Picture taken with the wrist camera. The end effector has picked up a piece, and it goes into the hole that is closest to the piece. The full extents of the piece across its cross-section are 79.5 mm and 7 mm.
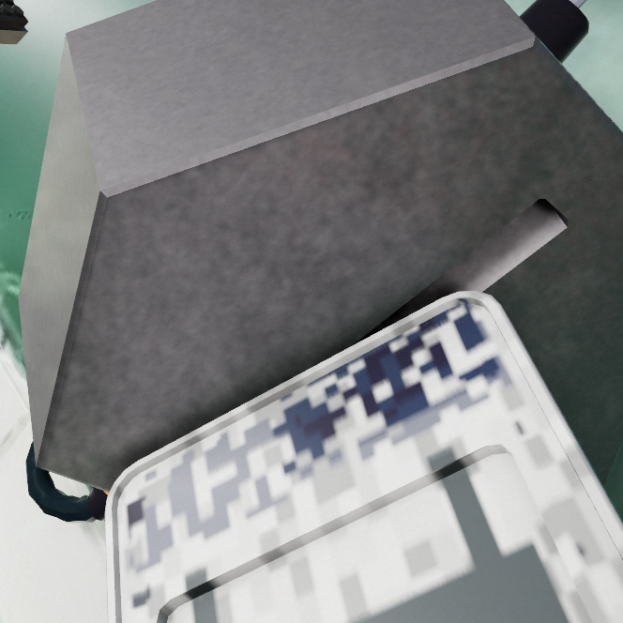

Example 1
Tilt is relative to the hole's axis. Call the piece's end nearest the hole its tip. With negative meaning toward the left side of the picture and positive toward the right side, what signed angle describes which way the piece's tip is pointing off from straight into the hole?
+3.5°
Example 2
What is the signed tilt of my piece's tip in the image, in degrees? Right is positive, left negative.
3.5°
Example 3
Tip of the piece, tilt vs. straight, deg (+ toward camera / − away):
-8.5°
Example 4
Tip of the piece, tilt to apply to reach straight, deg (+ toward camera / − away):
8.5°
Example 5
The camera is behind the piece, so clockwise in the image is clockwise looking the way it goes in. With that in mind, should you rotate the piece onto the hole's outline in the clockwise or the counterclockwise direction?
Rotate it in the counterclockwise direction.
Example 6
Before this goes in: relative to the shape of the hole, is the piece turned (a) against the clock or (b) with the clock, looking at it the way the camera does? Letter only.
b
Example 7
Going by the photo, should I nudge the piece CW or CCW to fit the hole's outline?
Nudge it 13.3° CCW.
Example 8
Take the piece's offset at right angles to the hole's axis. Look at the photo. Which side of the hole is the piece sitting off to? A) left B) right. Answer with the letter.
A
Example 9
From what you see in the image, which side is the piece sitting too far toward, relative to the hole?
The left
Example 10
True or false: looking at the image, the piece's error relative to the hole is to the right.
False
